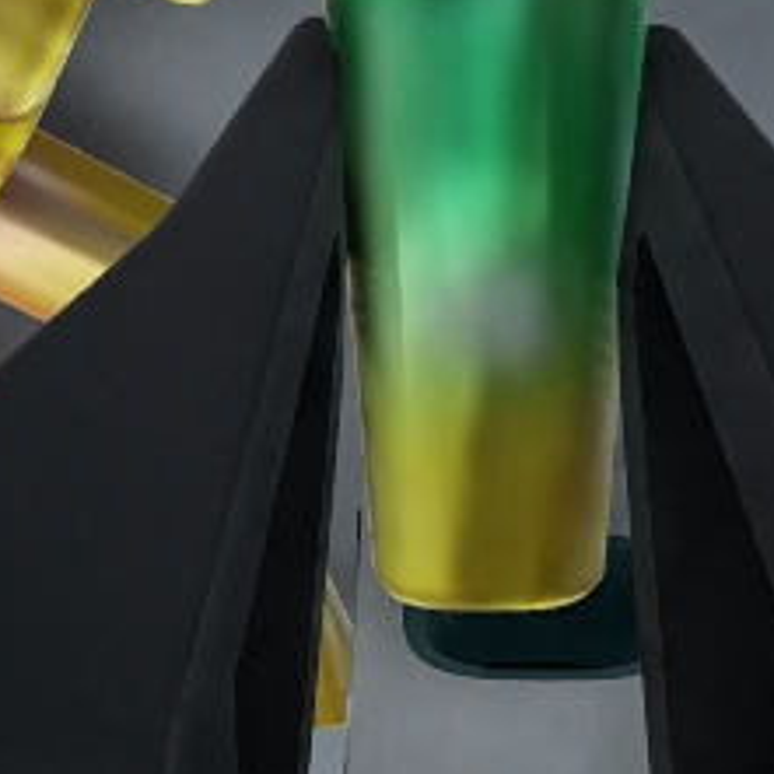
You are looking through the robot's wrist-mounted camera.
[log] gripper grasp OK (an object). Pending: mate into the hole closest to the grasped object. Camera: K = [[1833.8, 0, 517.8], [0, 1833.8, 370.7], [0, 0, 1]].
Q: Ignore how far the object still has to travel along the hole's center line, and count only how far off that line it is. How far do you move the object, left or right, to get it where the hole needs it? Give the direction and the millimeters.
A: 5.5 mm right
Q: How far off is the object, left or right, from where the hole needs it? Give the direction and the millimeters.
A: 5.5 mm left
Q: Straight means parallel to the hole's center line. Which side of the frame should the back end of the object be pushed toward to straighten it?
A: Right
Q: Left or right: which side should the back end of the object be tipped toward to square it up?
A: Right
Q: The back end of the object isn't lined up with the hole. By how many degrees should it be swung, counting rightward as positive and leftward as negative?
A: +2°
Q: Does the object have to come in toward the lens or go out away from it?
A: out
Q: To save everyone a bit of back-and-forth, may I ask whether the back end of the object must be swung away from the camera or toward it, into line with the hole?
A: Toward
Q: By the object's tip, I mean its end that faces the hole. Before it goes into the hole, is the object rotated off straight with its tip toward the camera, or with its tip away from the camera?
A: It's rotated with its tip toward the camera.
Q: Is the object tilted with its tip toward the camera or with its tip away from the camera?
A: It's tilted 12° with its tip toward the camera.
